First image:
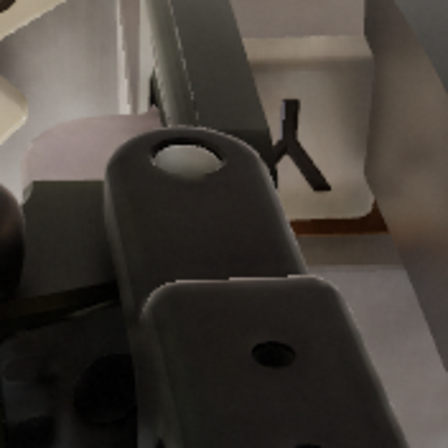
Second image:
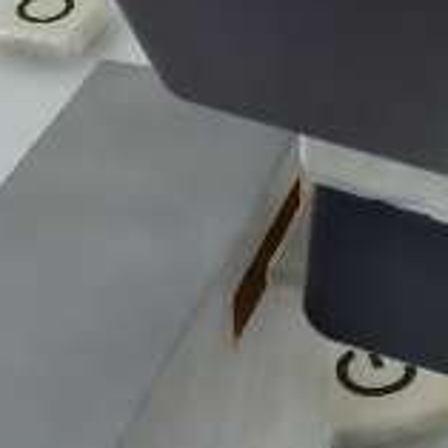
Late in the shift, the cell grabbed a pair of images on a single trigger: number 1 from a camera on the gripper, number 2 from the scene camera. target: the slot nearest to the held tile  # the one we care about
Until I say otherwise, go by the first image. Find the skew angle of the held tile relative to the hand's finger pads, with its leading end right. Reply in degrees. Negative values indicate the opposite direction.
-0.1
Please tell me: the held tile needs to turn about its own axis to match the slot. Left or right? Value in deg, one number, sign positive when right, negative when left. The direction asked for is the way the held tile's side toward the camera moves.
-4.9
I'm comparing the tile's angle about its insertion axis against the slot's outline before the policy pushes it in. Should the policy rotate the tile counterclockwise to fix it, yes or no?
No.
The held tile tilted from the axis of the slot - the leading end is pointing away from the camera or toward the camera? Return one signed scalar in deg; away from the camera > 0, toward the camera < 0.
1.5
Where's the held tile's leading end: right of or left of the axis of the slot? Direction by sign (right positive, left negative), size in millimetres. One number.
-4.0
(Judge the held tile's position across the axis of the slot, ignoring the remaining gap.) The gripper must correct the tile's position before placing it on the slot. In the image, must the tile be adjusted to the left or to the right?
To the right
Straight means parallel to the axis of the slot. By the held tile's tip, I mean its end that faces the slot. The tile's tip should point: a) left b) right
b
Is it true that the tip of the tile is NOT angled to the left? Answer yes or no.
no
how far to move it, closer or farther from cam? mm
farther, 1.8 mm
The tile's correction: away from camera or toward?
Away from the camera.
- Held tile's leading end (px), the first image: (274, 210)
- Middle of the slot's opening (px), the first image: (315, 216)
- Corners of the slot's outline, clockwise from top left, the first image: (211, 200), (410, 196), (422, 232), (217, 236)
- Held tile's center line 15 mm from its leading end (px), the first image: (283, 85)
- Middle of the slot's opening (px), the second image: (268, 255)
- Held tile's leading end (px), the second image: (297, 224)
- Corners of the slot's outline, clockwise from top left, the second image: (299, 173), (301, 217), (235, 344), (231, 299)
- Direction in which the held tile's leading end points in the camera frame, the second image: [-0.96, -0.17, 0.20]
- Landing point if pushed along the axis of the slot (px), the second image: (282, 221)
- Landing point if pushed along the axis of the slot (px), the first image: (274, 224)
